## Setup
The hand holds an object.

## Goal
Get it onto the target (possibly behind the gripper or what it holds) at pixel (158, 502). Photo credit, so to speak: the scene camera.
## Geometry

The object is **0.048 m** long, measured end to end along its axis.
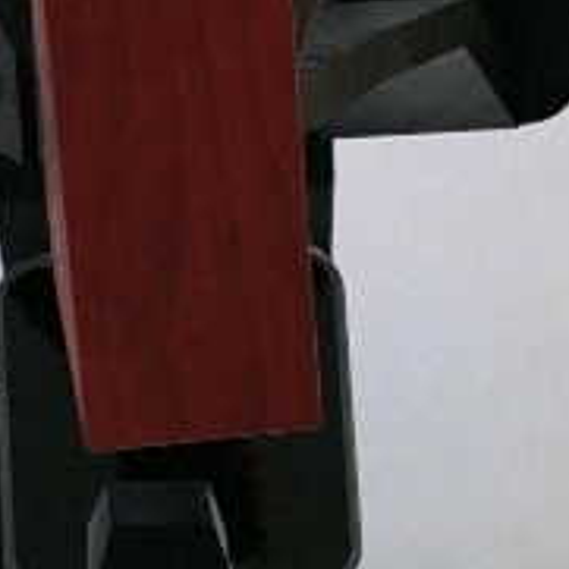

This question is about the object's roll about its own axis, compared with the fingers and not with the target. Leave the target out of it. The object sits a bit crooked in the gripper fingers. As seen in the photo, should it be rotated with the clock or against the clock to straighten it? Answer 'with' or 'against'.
with
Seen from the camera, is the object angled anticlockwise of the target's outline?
Yes
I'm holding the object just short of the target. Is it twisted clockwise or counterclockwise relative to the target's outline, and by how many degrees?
Counterclockwise, 7 degrees.
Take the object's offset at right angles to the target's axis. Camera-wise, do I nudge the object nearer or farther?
nearer
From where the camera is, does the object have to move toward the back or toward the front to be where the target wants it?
front
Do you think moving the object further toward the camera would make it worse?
No
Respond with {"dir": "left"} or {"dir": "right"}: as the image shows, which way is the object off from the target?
{"dir": "right"}
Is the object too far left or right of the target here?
right
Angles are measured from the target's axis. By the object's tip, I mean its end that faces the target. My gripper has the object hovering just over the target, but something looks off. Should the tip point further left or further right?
Further left.
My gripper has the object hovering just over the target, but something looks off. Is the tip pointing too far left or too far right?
Too far right.
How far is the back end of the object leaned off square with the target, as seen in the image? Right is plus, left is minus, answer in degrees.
-5°
